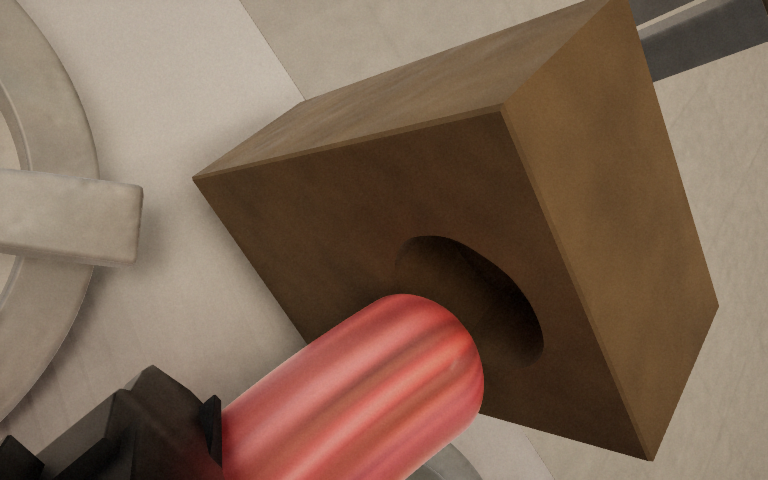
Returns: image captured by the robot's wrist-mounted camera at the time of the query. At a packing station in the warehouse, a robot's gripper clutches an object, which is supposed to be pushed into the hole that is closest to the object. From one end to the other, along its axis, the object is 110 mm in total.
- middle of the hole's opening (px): [464, 305]
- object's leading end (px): [451, 319]
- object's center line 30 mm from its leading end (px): [330, 449]
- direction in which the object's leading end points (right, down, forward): [0.69, -0.65, 0.33]
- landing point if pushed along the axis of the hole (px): [460, 308]
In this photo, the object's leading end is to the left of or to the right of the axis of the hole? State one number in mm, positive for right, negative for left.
-0.2
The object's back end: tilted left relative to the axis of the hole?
yes
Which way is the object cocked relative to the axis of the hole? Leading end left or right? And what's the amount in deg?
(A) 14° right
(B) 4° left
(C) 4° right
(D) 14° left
C
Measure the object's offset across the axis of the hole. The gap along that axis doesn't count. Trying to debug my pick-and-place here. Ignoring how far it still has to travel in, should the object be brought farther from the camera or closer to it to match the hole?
Closer
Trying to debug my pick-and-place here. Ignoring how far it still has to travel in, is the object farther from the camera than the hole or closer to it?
Farther
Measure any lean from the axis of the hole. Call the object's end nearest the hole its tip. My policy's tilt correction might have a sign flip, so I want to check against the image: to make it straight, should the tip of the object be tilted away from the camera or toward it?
The tip should be tilted away from the camera.
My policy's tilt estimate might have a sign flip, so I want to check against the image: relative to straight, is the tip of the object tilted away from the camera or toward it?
The tip is tilted toward the camera.
